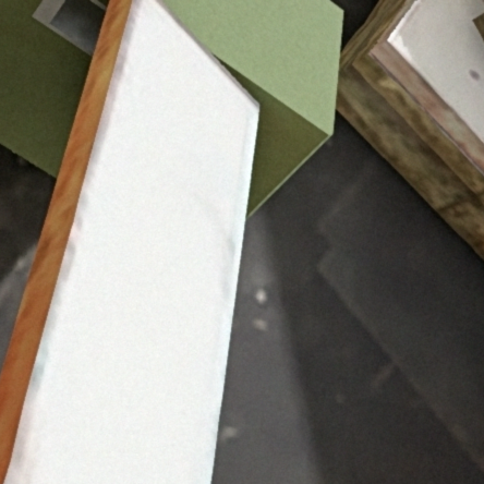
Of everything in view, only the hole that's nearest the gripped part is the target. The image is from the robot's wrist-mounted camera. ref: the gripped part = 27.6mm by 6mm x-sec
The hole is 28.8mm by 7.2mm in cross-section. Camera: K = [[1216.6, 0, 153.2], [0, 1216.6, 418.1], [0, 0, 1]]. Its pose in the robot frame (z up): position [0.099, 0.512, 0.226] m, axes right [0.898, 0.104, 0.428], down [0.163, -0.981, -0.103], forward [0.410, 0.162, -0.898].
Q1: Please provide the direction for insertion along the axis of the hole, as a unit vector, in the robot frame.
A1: [0.28, 0.85, -0.45]
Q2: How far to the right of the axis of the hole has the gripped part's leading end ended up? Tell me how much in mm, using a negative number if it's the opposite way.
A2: 7
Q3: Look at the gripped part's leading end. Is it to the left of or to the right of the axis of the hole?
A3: right
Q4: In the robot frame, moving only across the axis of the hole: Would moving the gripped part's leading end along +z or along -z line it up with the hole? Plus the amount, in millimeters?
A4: -z, 5 mm
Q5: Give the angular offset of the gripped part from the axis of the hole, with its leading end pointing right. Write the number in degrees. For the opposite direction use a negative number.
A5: -1
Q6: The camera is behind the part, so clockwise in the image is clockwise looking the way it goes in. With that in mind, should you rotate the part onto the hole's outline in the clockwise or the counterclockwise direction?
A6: Rotate it in the counterclockwise direction.
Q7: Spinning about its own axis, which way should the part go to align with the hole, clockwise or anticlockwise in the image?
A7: It should go anticlockwise.
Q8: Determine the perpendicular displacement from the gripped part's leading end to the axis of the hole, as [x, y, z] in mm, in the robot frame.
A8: [-5.3, -1.0, -5.3]
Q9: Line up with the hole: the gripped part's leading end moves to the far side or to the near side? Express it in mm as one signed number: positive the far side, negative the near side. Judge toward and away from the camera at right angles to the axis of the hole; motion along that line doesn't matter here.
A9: 4
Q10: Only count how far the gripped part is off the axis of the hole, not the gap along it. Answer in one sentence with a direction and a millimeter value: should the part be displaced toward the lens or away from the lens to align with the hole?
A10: It should be displaced 4 mm away from the lens.
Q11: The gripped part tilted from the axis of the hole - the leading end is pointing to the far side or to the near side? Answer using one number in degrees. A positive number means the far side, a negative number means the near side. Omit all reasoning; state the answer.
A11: -1
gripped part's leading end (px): (186, 53)
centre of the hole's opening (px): (140, 60)
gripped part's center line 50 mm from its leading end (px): (141, 277)
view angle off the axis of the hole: 33 degrees
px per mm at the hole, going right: 6.5
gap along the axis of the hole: 1 mm
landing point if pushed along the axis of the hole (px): (187, 51)
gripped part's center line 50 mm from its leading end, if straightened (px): (134, 272)
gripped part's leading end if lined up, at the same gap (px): (140, 62)
